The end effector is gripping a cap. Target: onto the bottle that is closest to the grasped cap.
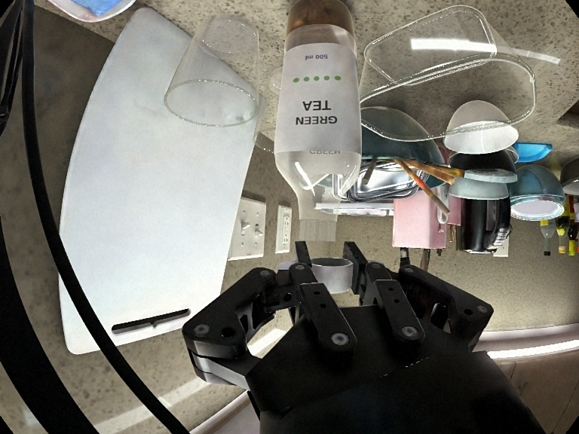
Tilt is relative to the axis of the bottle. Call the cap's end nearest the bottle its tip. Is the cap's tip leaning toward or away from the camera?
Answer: It's leaning toward the camera.

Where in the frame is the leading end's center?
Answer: (329, 261)

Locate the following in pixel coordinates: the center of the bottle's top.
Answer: (316, 240)

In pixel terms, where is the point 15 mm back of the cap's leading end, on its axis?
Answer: (328, 284)

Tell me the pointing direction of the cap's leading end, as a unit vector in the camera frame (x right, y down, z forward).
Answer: [0.03, -1.00, -0.02]

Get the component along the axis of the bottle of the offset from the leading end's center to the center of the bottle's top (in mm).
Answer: 12.7 mm

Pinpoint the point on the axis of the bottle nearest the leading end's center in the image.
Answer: (315, 258)

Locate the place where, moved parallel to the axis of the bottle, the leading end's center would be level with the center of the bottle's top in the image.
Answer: (330, 241)

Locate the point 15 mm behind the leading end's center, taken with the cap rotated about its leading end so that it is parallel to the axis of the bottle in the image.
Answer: (327, 284)

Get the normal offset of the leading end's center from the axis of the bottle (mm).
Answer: 15.5 mm
